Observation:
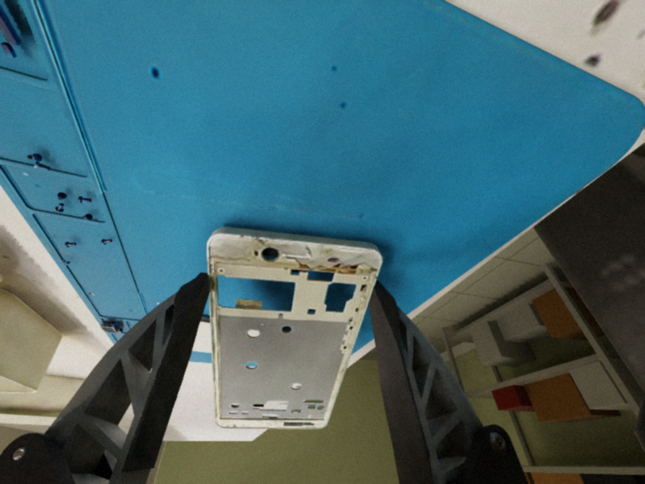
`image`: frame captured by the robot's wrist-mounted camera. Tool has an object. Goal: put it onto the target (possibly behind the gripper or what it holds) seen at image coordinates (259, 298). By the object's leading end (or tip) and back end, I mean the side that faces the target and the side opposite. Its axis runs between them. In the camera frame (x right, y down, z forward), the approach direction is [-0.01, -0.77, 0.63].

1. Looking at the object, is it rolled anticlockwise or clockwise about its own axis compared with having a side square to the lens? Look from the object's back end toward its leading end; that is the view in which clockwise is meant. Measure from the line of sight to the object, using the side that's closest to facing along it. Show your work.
Across its leading end, its midline runs from (214, 345) to (348, 352)
Square to the camera, that would run from (214, 348) to (348, 349)
So it's rolled about 4° clockwise
So: clockwise

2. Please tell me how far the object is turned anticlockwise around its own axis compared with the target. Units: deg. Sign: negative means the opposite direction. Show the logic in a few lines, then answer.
Across its leading end, its midline runs from (214, 345) to (348, 352)
Matched to the target, that would run from (215, 338) to (345, 358)
So it's rolled about 9° anticlockwise
So: +9

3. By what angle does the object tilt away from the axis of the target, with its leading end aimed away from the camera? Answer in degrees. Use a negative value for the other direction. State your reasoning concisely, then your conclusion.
Leading end at (283, 349)
10 mm back along its center line: (282, 365)
If it were straight, that would be at (282, 368)
The difference has a component of 1.9 px nearer to the camera
At about 0.53 px/mm, that's 1.9 / 0.53 = 3.6 mm
Its back end leans asin(3.6 / 10) = 21° that way, so its leading end points further from the camera
So: +21

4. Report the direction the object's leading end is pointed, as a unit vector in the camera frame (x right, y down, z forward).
[-0.08, -0.50, 0.86]

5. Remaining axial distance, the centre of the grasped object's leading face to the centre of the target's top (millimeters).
29.0 mm

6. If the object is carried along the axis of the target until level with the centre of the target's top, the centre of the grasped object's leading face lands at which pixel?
(287, 301)
